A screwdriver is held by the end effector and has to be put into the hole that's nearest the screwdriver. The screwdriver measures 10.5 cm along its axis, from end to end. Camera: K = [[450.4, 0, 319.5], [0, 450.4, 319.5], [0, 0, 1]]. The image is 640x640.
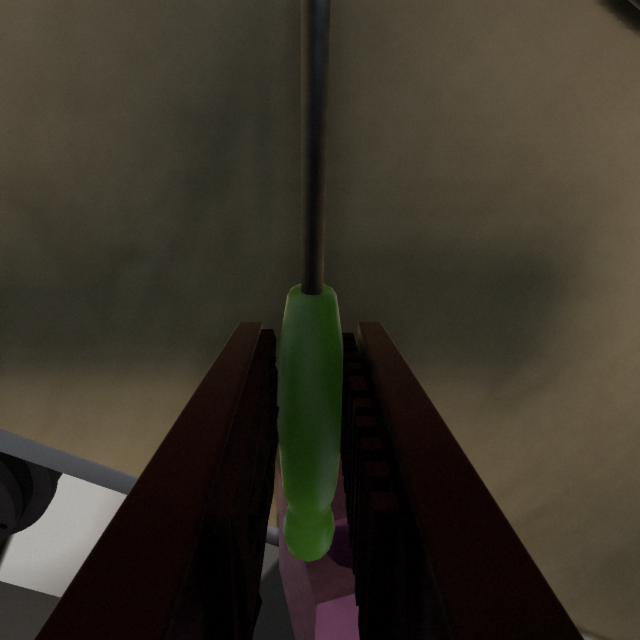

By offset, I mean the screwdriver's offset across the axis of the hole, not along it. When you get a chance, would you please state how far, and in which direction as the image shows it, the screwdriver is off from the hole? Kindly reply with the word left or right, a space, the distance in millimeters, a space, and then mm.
left 9 mm

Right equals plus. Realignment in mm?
9 mm

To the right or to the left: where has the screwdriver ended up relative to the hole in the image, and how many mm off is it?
To the left, 9 mm

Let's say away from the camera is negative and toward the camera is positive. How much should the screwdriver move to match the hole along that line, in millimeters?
-8 mm

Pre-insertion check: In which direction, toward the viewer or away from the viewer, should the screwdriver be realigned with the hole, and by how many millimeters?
Away from the viewer, 8 mm
